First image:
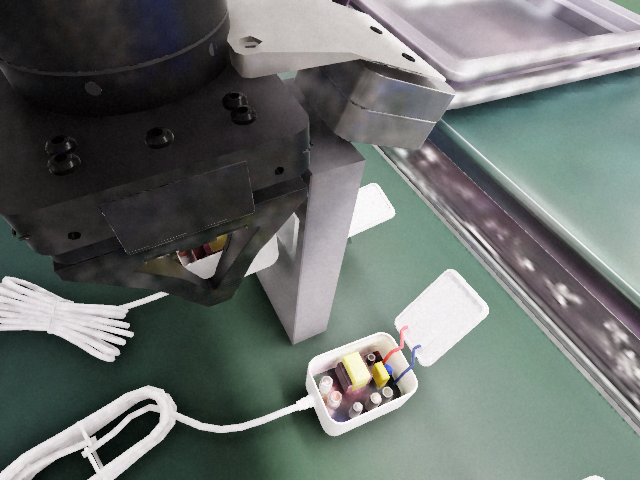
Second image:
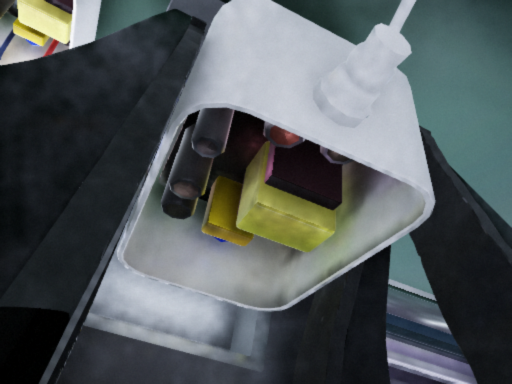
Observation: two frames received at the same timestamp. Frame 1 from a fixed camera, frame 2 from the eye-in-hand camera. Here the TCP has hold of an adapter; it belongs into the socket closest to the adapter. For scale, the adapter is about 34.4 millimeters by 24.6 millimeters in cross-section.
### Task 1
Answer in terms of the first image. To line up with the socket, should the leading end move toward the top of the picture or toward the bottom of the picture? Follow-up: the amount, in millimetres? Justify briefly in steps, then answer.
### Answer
Leading end at [267, 220], socket at [276, 211]
Gap along the axis ≈ 3.0 mm
Pushed straight in, it lands at [273, 218]
Its miss has a component of 5.9 px toward the bottom of the picture
Scale that way ≈ 2.22 px/mm
Offset = 5.9 / 2.22 = 2.7 mm
Answer: up, 2.7 mm

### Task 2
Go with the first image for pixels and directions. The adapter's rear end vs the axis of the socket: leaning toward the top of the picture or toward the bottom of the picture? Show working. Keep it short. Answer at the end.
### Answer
Leading end at [267, 220]
30 mm back along its center line: [204, 244]
If it were straight, that would be at [203, 240]
The difference has a component of 4.8 px toward the bottom of the picture
At about 2.31 px/mm, that's 4.8 / 2.31 = 2.1 mm
Its rear end leans asin(2.1 / 30) = 4° that way, so its leading end points toward the top of the picture
Answer: down

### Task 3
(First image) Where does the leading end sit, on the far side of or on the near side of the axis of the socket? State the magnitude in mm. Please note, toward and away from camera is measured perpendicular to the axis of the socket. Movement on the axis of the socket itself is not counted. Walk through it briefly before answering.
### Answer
The first image: leading end at [267, 220], socket at [276, 211]
The second image: leading end at [209, 241], socket at [185, 272]
Let g be the gap along the axis, d the offset away from the first image's camera, and s the offset downward in the first image
s ≈ 2.6 mm
In the first image it looks 5.0 mm out along the axis: 0.96 g + 0.3 d = 5.0
In the second image it looks 8.0 mm out along the axis: 0.32 g + 0.92 d + 0.23 s = 8.0
Solving: g = 3.0 mm, d = 7.0 mm
Answer: far side, 7.0 mm

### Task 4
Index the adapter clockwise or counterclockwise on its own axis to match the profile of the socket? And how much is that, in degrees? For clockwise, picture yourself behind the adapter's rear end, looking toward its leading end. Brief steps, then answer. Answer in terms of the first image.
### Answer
Across its leading end, its midline runs from [256, 199] to [280, 242]
Matched to the socket, that would run from [256, 199] to [280, 242]
So it's rolled about 0°
Answer: 0 degrees

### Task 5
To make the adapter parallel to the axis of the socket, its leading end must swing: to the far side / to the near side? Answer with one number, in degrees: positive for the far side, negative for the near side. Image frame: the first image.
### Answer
7

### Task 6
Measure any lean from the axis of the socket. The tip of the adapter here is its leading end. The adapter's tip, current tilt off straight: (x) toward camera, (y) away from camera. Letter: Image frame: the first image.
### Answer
x
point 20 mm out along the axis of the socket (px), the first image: [233, 224]
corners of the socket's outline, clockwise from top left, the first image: [260, 164], [295, 218], [292, 257], [261, 205]
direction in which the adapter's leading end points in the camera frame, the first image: [0.90, -0.37, 0.25]
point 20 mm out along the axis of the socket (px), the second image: [212, 243]
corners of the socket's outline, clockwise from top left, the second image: [124, 192], [271, 243], [250, 356], [76, 309]
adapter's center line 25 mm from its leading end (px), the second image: [259, 178]
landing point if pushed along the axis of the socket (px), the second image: [205, 245]
